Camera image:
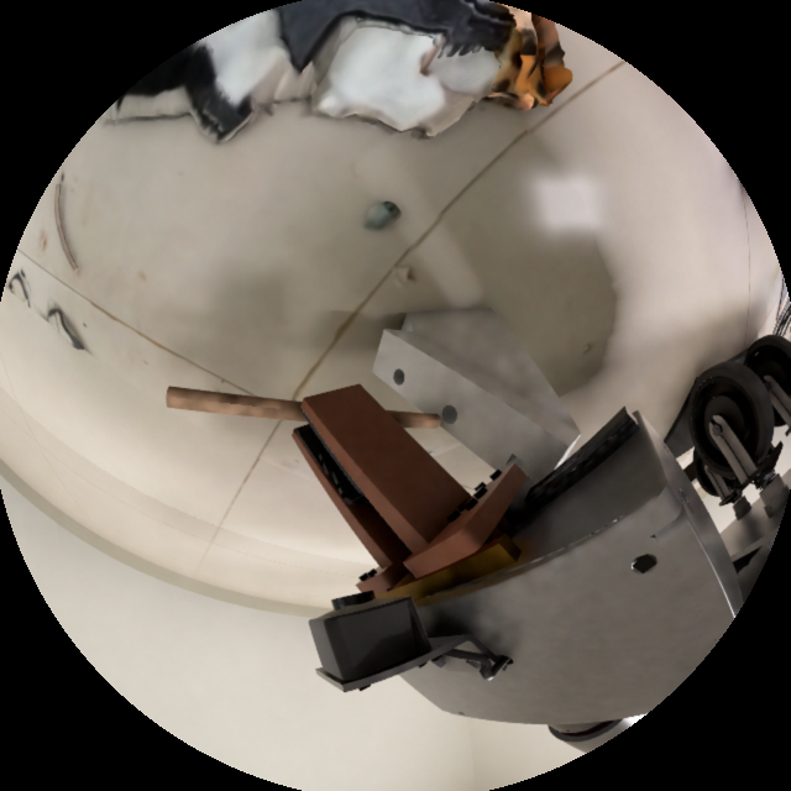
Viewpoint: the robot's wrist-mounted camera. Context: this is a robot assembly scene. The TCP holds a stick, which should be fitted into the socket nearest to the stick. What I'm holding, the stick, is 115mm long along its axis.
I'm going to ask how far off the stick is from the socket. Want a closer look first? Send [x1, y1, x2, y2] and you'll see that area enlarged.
[370, 360, 500, 490]
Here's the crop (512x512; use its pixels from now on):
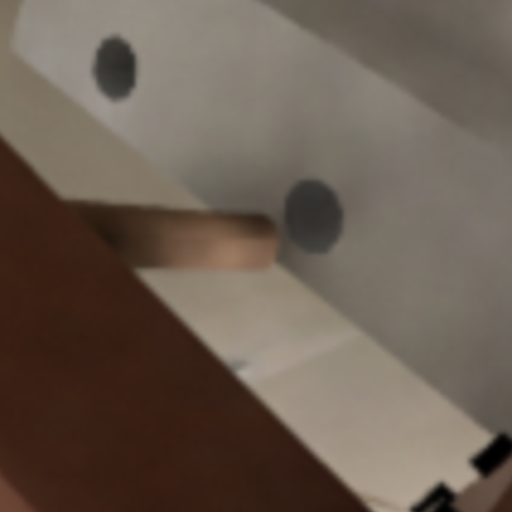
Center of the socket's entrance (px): [313, 216]
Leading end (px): [261, 242]
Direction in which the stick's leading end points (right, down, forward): [0.85, 0.10, 0.52]
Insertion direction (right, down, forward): [0.74, -0.08, 0.67]
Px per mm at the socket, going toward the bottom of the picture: 8.3
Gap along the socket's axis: 0.0028 m
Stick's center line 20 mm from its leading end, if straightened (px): [145, 268]
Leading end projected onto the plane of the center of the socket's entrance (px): [275, 238]
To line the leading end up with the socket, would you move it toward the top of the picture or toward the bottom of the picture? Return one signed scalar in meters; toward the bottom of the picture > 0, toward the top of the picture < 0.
-0.0016
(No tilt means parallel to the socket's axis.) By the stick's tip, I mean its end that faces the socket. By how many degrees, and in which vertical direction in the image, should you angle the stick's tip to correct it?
12.4° up
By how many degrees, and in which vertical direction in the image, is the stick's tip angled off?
12.4° down
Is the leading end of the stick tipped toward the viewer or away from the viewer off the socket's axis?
Toward
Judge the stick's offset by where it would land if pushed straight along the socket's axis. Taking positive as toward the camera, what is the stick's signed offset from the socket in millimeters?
-6.7 mm
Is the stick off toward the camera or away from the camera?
away from the camera
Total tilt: 14.9°
